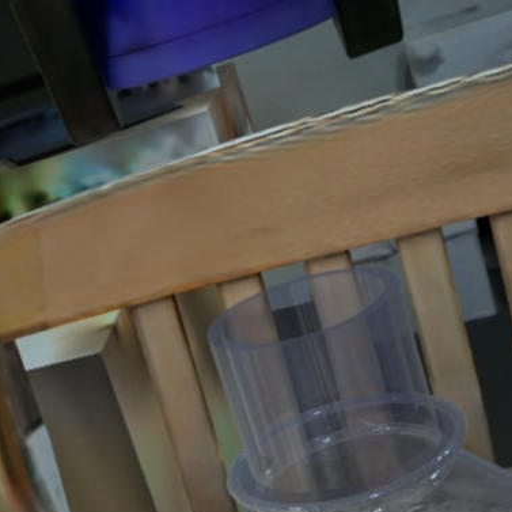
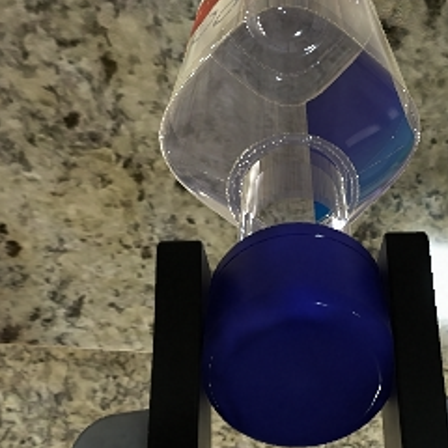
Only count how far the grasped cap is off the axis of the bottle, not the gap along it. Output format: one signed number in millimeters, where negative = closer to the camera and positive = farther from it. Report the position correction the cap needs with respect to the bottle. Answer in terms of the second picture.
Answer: 9
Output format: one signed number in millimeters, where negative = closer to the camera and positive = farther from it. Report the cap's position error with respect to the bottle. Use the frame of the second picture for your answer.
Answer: -9
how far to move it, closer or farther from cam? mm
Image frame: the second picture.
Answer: farther, 9 mm
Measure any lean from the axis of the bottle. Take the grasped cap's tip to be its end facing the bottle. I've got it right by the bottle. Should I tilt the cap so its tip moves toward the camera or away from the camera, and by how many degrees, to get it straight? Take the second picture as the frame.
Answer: Tip toward the camera, 2°
